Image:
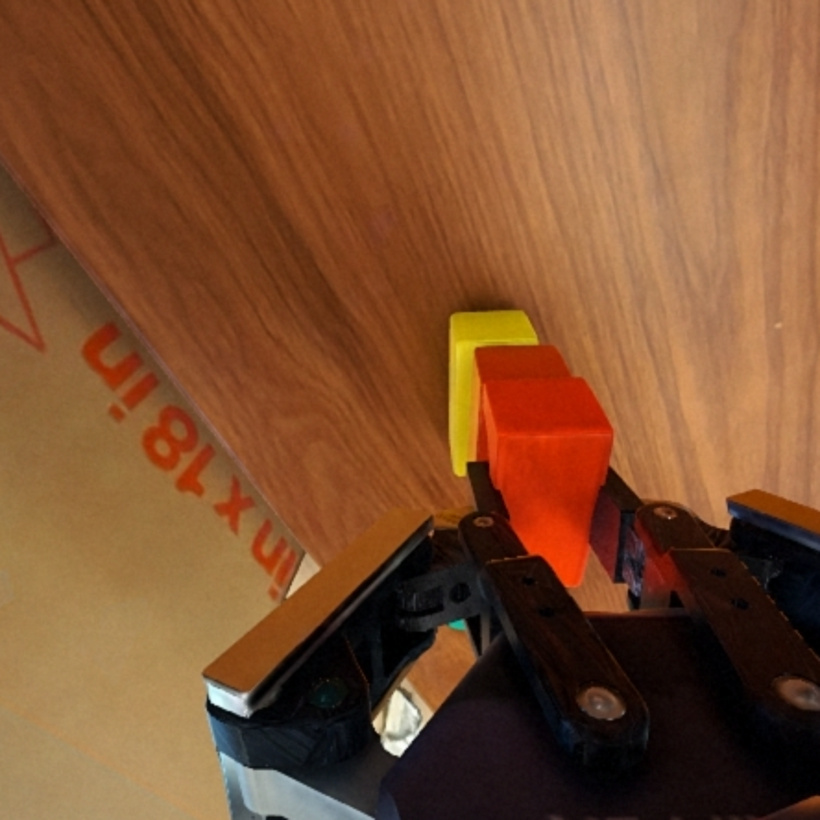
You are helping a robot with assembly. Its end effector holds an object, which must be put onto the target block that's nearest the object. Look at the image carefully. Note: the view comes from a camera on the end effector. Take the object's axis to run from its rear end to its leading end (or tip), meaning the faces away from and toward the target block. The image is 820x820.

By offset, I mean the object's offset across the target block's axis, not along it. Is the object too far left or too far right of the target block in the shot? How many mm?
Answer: Right, 2 mm

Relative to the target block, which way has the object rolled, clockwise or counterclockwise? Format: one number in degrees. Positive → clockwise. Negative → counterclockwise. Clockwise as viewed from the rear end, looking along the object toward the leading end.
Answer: -1.2

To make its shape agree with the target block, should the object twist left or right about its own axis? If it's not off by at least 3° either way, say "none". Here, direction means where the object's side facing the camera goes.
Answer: none

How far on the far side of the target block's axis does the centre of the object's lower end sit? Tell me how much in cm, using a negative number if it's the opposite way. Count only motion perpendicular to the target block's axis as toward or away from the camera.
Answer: -0.3

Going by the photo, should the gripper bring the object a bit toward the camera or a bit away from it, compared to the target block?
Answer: A bit away from the camera, 3 mm.

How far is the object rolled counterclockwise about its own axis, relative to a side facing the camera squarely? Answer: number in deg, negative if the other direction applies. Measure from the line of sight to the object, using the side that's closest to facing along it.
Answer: -17.3
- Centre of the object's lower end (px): x=525, y=458
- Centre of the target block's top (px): x=518, y=461
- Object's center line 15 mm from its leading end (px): x=534, y=488
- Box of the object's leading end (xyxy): [477, 374, 584, 525]
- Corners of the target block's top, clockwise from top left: x=479, y=382, x=576, y=379, x=551, y=526, x=471, y=528
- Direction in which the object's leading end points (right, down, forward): [0.00, -0.59, 0.81]
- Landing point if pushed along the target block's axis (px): x=523, y=451
